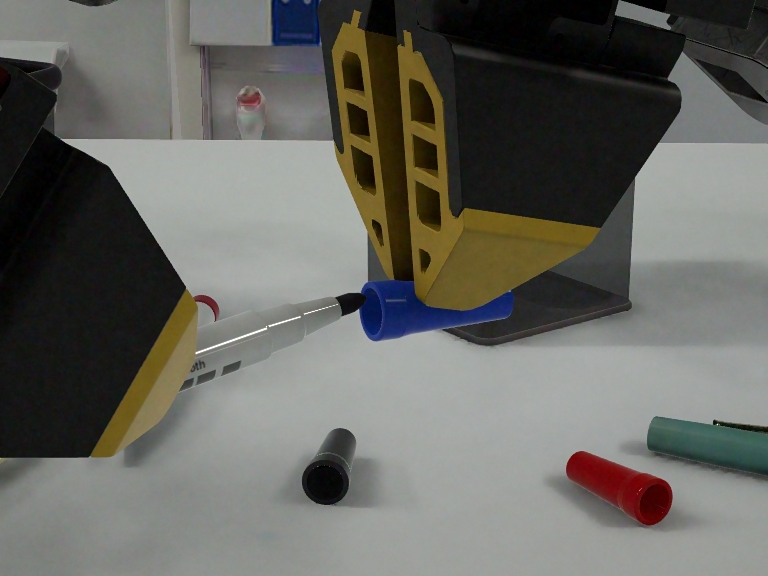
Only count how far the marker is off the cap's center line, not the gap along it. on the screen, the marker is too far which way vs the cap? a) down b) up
b

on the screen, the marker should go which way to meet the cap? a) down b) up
a

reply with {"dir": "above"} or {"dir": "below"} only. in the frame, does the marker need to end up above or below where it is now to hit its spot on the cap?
{"dir": "below"}

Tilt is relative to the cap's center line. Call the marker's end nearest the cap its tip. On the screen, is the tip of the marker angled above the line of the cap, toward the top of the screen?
Yes

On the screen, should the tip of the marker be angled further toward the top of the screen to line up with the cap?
No

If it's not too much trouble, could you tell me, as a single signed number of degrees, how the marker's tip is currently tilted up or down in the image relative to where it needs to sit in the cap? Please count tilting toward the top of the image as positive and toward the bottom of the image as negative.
+12°

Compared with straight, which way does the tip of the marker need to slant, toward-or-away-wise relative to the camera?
Toward the camera

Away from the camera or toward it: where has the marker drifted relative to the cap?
Toward it

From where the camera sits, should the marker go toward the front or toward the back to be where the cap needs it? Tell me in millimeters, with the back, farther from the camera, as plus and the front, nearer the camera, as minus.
+3.4 mm

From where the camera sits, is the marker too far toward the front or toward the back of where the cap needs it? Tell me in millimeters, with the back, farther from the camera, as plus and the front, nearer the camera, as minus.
-3.4 mm
